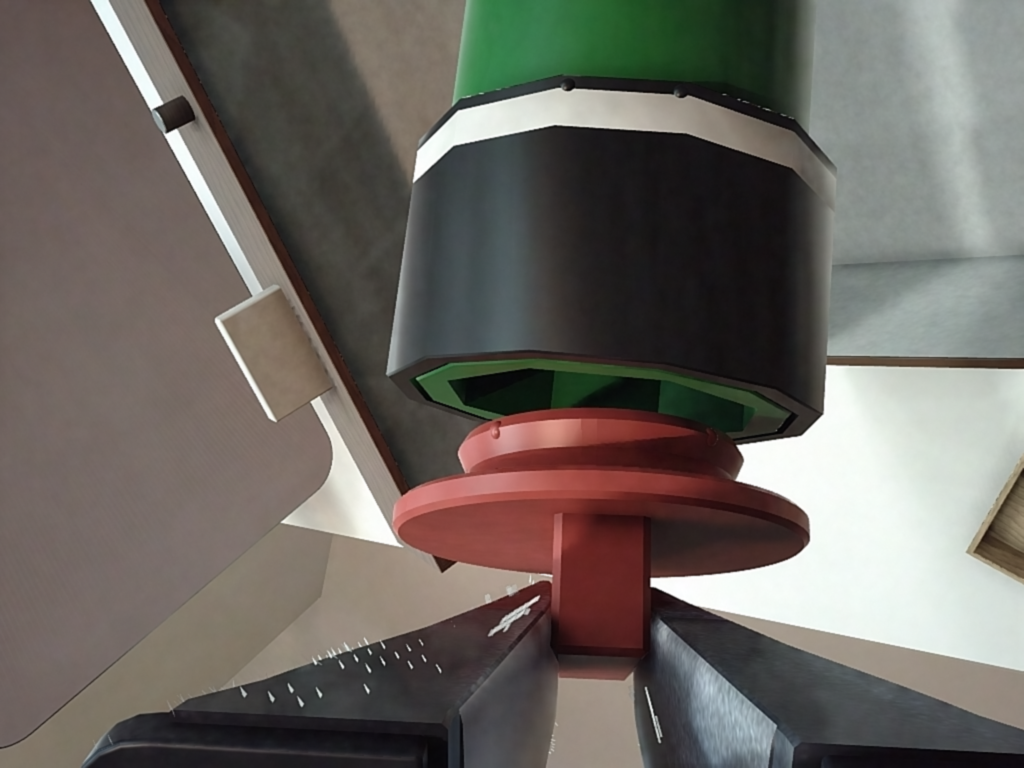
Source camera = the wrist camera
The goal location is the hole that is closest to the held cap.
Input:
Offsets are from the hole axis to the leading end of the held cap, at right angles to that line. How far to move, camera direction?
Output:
2.5 mm toward the camera.
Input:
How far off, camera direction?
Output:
2.5 mm too far from the camera.
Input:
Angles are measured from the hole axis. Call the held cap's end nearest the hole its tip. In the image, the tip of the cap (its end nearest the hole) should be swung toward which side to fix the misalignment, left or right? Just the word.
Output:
right
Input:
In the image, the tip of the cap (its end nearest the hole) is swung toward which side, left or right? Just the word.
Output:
left
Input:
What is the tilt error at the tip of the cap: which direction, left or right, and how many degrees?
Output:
Left, 4°
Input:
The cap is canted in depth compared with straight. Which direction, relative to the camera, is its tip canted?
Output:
Away from the camera
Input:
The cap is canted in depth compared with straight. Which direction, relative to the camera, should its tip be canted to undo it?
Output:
Toward the camera
